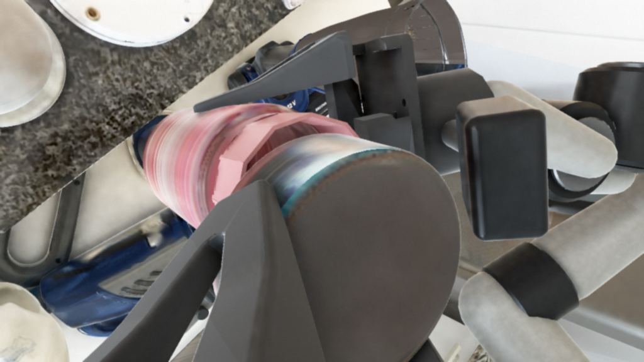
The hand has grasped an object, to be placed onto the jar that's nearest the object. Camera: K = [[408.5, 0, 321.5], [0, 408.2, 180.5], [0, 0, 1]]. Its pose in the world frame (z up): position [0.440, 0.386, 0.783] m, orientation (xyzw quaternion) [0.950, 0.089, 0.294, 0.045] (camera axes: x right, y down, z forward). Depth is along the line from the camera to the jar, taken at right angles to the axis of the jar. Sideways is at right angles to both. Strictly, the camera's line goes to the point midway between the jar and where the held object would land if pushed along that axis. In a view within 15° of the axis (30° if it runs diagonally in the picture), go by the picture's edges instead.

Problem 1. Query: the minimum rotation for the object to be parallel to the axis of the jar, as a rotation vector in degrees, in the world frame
[-5, 2, 0]
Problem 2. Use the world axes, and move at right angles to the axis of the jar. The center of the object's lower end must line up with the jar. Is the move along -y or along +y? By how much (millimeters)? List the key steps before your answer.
Move down in the image ≈ -13.3 mm, along [-0.21, -0.98, 0.00]
Move farther from the camera ≈ 7.7 mm, along [0.98, -0.21, 0.00]
y: -13.3 × -0.98 + 7.7 × -0.21 = 11.4 mm
Answer: +y, 11.4 mm
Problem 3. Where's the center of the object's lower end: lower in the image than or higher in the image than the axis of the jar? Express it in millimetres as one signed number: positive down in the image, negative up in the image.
13.3
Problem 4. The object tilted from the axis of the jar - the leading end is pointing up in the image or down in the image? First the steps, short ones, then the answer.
Leading end at (318, 243)
20 mm back along its center line: (358, 271)
If it were straight, that would be at (362, 264)
The difference has a component of 7.4 px down in the image
At about 4.03 px/mm, that's 7.4 / 4.03 = 1.8 mm
Its tail end leans asin(1.8 / 20) = 5° that way, so its leading end points up in the image
Answer: up
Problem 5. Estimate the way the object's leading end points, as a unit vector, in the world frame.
[0.04, 0.09, -1.00]
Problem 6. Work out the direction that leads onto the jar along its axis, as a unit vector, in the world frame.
[0.00, 0.00, -1.00]
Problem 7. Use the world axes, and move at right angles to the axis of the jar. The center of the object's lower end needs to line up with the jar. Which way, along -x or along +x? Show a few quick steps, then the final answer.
Move down in the image ≈ -13.3 mm, along [-0.21, -0.98, 0.00]
Move farther from the camera ≈ 7.7 mm, along [0.98, -0.21, 0.00]
x: -13.3 × -0.21 + 7.7 × 0.98 = 10.3 mm
Answer: +x
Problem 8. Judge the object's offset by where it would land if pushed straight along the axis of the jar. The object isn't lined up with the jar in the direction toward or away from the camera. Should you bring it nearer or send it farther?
Farther
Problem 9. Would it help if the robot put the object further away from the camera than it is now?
Yes
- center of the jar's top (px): (314, 197)
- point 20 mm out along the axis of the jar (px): (349, 208)
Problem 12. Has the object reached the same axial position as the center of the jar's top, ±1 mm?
no
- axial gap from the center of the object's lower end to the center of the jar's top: 22.1 mm
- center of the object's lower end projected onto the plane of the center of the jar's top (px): (282, 226)
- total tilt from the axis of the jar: 5 degrees
